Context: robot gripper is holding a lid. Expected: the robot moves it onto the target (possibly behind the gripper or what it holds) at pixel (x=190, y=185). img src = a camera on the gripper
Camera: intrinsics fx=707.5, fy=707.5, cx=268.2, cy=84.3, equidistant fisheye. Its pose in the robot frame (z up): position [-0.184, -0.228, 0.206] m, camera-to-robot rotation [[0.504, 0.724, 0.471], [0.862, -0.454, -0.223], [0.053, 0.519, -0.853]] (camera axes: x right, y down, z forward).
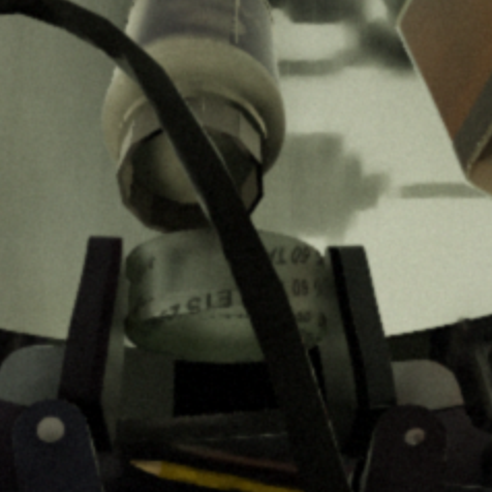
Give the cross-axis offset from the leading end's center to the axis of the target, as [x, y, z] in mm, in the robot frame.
[-4.6, -6.2, 0.0]

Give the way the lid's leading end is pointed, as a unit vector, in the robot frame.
[-0.32, 0.21, -0.92]

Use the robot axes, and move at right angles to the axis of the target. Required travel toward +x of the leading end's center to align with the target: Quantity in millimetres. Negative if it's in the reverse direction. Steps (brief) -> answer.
Move to the right ≈ -7.8 mm, along [0.56, 0.83, 0.00]
Move away from the viewer ≈ -0.3 mm, along [0.83, -0.56, 0.00]
x: -7.8 × 0.56 + -0.3 × 0.83 = -4.6 mm
=> -4.6

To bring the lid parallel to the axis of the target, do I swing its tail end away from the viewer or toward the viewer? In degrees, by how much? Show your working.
If it were straight, the lid would be seen about 46° from end-on
It's seen about 69° from end-on
Its tail end leans 69 - 46 = 23° away from the viewer, so its leading end points toward the viewer
=> toward, 23°

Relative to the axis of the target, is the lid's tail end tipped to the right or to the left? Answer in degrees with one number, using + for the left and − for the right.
-1

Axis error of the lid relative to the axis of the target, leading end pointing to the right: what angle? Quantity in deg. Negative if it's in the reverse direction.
-1

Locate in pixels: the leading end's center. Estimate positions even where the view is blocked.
(225, 268)

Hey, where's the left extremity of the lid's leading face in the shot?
(126, 266)

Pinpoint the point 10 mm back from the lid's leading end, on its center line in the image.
(225, 316)

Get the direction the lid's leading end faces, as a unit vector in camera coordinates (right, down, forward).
[-0.03, -0.81, 0.59]

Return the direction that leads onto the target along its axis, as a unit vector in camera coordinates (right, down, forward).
[-0.05, -0.52, 0.85]

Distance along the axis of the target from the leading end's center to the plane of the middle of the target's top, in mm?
25.3 mm

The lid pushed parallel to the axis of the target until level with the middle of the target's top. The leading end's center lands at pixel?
(224, 187)

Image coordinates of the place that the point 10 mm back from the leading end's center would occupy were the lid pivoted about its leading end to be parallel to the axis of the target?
(225, 306)

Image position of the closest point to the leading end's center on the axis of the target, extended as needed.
(186, 266)

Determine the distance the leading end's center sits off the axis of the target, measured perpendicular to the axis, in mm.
7.8 mm
